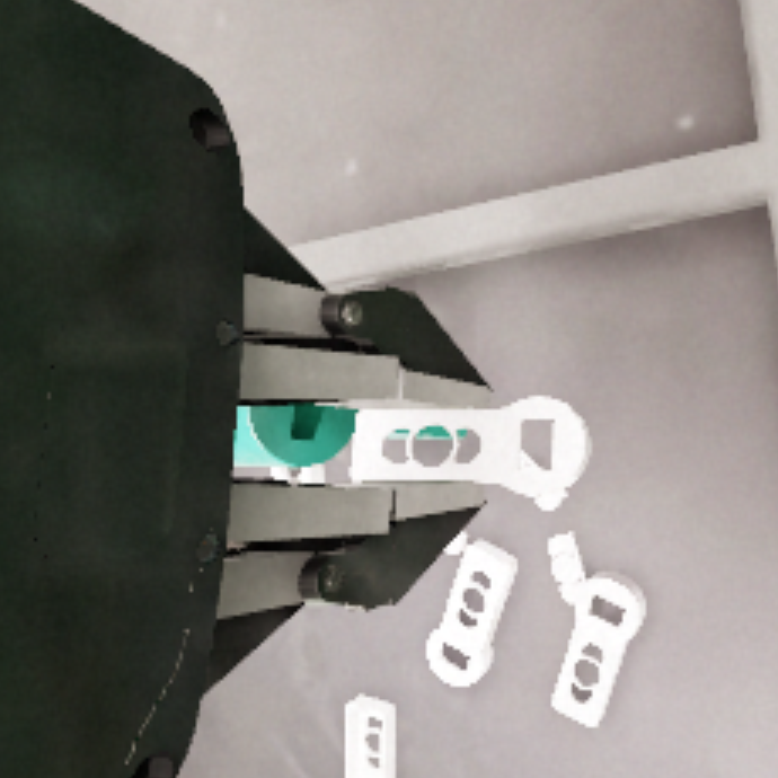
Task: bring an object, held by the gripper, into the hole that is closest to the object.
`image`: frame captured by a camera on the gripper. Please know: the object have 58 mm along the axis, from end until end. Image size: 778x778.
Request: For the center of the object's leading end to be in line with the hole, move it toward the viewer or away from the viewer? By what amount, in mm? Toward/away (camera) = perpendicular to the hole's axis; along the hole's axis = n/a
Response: away, 3 mm
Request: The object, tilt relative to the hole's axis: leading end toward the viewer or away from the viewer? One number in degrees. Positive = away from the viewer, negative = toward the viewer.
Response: -14.7
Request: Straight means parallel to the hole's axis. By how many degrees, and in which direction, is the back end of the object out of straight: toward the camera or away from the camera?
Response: 14.7°, away from the camera
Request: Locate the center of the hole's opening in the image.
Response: [309, 404]
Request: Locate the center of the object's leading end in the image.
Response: [361, 447]
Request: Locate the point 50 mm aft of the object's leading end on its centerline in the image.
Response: [557, 446]
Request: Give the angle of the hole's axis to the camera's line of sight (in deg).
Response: 40.5°
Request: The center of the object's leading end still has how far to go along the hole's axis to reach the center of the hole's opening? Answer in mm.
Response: 21 mm
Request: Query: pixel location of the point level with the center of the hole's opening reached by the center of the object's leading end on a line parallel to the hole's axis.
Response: [298, 446]
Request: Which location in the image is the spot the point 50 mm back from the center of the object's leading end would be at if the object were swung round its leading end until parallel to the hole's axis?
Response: [533, 447]
